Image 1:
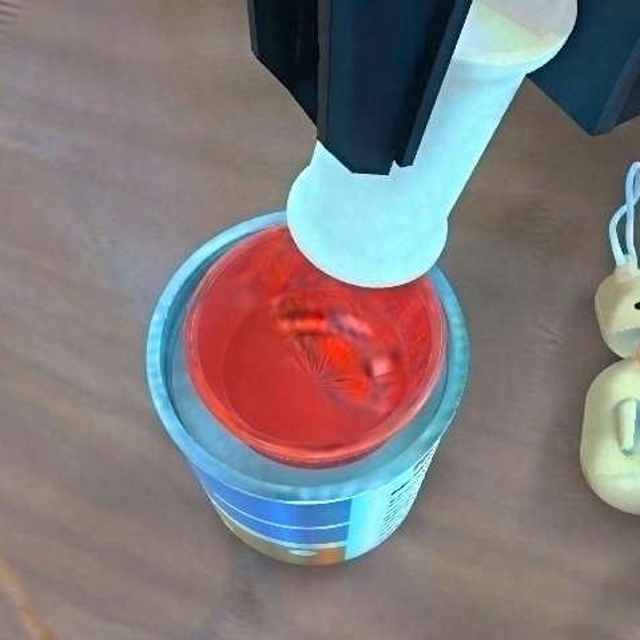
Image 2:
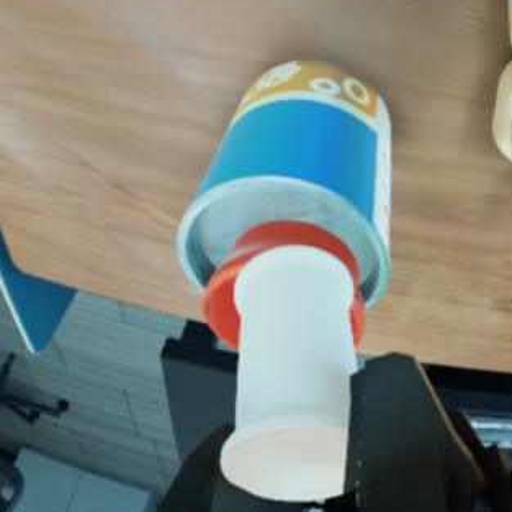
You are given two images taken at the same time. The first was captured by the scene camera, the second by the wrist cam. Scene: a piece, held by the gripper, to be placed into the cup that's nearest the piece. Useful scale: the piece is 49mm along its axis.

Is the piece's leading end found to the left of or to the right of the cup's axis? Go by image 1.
Right

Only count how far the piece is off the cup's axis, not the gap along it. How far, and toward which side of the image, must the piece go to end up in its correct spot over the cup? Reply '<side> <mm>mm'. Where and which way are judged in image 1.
left 9.0mm

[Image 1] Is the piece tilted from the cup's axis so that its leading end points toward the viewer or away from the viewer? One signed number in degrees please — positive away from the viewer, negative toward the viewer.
-5

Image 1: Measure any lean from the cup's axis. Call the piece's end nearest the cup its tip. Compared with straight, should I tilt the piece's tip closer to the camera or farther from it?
Farther from the camera.

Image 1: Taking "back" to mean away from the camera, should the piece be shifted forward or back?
forward

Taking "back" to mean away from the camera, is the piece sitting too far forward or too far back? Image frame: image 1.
too far back
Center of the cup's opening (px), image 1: [312, 329]
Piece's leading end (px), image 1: [365, 221]
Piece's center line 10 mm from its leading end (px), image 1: [380, 185]
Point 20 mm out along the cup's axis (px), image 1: [309, 274]
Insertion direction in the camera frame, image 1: [0.12, 0.37, 0.92]
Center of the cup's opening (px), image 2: [281, 323]
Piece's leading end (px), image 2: [293, 291]
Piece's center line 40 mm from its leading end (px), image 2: [300, 428]
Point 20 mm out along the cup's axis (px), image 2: [268, 383]
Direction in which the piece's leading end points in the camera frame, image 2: [-0.02, -0.47, 0.88]
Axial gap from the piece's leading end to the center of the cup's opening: 5.2 mm
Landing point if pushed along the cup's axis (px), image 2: [296, 276]
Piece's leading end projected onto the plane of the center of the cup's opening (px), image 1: [363, 237]

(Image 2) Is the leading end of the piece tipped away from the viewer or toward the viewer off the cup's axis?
Away

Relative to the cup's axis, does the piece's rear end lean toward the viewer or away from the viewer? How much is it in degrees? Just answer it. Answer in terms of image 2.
Toward, 9°
